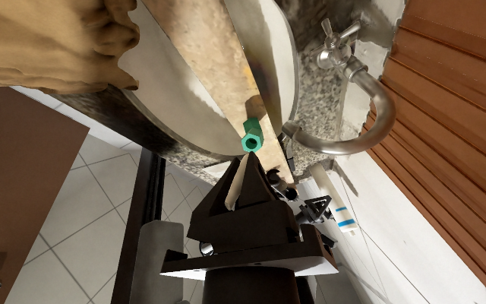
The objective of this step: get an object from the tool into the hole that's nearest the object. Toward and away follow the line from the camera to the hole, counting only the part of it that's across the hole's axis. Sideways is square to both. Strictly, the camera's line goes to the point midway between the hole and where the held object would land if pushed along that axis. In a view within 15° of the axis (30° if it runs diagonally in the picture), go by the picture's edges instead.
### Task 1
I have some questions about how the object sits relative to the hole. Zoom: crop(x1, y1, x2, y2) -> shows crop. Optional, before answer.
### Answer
crop(200, 110, 300, 210)
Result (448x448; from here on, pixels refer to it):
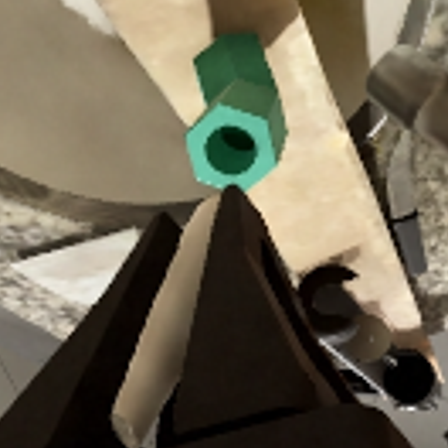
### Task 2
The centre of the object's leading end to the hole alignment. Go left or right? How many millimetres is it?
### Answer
8.3 mm left
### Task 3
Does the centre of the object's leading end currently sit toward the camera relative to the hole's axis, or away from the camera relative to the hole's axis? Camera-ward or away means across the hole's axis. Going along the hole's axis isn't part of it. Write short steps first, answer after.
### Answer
Leading end at (224, 226), hole at (230, 150)
Gap along the axis ≈ 69.1 mm
Pushed straight in, it lands at (259, 145)
Its miss has a component of 17.8 px toward the camera
Scale that way ≈ 2.7 px/mm
Offset = 17.8 / 2.7 = 6.6 mm
Answer: toward
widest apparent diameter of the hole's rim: 53 px
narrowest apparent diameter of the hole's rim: 50 px
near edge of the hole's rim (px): (241, 127)
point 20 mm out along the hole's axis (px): (220, 169)
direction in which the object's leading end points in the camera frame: [0.23, -0.34, 0.91]
